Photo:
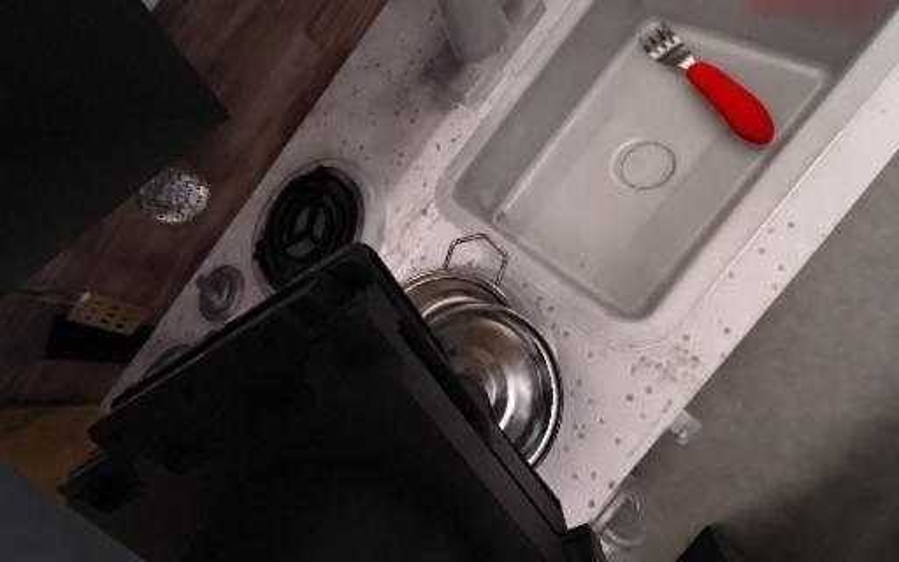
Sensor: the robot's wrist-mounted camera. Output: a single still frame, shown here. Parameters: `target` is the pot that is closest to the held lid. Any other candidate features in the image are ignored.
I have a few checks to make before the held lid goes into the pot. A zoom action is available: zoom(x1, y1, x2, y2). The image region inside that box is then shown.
zoom(210, 142, 630, 562)
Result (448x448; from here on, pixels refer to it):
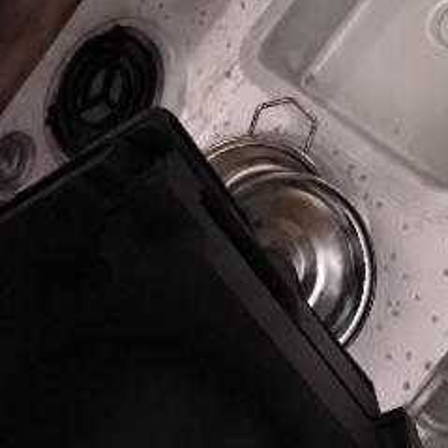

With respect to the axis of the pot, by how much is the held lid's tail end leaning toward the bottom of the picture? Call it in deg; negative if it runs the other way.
-1

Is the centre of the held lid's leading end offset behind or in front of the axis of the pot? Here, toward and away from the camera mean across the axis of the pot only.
In front

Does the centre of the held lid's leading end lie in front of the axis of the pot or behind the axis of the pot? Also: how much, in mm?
In front, 21 mm

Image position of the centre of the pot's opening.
(241, 231)

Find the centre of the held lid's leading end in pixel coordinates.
(275, 266)

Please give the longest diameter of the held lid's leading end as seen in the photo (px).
205 px

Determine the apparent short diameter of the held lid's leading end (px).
185 px

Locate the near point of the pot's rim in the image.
(335, 238)

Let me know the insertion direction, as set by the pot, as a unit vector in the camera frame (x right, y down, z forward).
[0.41, 0.24, 0.88]

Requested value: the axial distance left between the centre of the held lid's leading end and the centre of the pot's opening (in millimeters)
3 mm

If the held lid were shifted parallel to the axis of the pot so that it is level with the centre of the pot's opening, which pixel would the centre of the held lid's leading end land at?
(278, 266)
